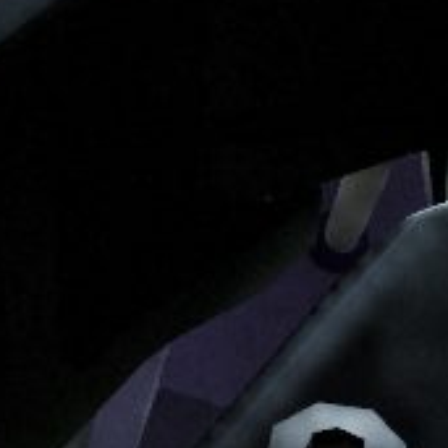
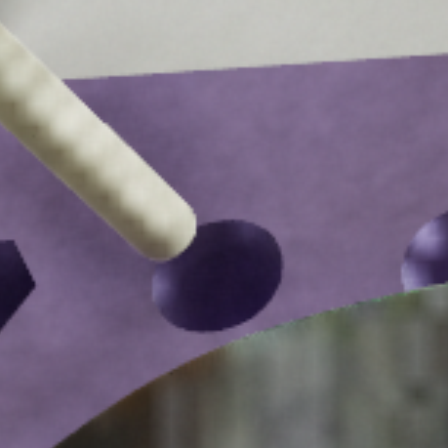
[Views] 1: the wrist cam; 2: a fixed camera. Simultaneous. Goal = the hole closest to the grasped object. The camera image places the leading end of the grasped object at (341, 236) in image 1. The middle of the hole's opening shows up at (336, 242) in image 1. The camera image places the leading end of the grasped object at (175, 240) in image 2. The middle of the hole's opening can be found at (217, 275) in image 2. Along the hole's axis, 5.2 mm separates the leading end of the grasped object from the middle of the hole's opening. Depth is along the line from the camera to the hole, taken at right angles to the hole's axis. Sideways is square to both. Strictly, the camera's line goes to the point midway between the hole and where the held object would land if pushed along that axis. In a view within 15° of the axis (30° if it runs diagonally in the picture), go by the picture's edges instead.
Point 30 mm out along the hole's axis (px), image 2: (107, 52)
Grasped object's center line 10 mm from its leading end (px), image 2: (100, 168)
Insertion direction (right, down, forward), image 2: [0.28, 0.50, 0.82]
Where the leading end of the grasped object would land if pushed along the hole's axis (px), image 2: (194, 276)
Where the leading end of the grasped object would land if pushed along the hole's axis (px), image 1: (334, 253)

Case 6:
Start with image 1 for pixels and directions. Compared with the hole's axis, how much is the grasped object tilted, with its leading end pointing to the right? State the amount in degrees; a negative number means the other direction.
0

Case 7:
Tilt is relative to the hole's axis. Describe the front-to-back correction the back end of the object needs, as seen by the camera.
Leaning away from the camera

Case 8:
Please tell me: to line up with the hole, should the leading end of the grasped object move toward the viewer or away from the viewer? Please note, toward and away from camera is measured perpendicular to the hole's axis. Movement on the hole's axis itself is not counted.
Away

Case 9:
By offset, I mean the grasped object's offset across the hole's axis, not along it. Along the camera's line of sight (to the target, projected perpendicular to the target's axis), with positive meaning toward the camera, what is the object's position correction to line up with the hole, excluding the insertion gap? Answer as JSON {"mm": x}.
{"mm": -2.0}
